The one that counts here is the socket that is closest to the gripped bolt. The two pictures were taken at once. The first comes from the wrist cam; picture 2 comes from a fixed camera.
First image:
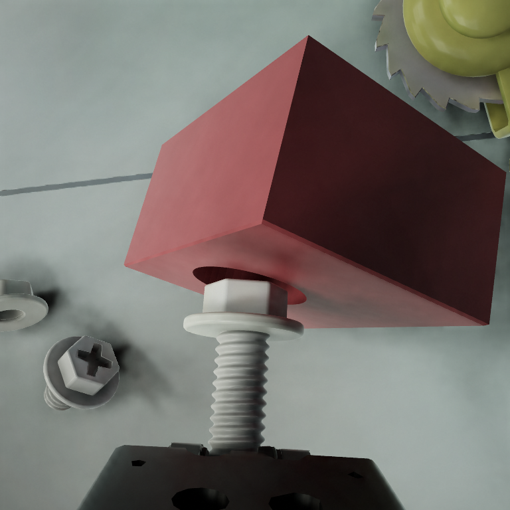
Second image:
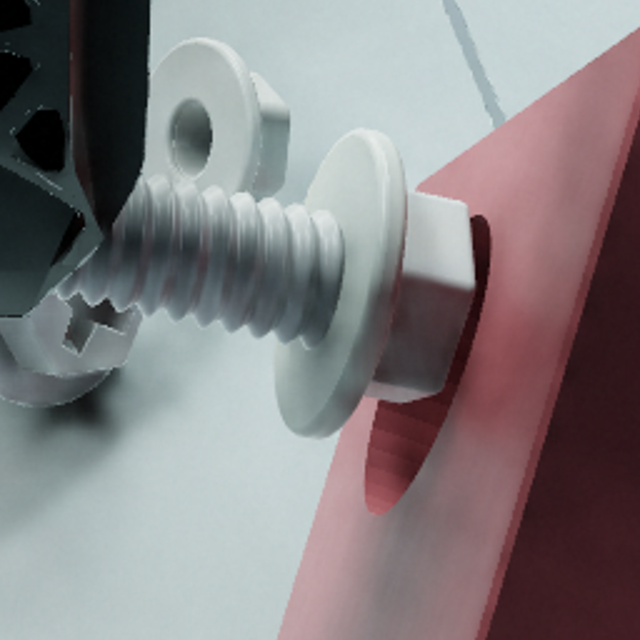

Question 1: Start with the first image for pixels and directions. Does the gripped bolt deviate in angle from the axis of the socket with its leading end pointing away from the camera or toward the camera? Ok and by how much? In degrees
0°
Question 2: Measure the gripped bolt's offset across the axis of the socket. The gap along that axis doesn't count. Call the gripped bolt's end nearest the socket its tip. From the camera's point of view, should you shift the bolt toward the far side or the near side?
The far side
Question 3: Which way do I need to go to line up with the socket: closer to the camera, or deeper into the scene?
Deeper into the scene.
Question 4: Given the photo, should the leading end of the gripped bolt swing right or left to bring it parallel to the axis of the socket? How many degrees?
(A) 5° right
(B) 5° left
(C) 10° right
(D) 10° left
C
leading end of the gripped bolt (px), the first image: (246,286)
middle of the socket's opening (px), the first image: (249,286)
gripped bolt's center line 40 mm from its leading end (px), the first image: (237,430)
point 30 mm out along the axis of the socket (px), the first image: (225,384)
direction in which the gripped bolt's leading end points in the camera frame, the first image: [0.06, -0.96, 0.27]
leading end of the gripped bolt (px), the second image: (440,306)
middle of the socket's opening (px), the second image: (425,364)
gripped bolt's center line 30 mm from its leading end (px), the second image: (180,251)
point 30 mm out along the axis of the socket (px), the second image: (176,275)
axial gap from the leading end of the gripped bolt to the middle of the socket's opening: 2 mm
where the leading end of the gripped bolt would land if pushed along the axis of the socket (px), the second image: (457,312)
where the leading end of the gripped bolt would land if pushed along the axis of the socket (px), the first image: (248,279)
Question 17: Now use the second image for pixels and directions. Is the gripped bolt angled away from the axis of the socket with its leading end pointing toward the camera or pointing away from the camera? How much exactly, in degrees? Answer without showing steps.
away, 7°
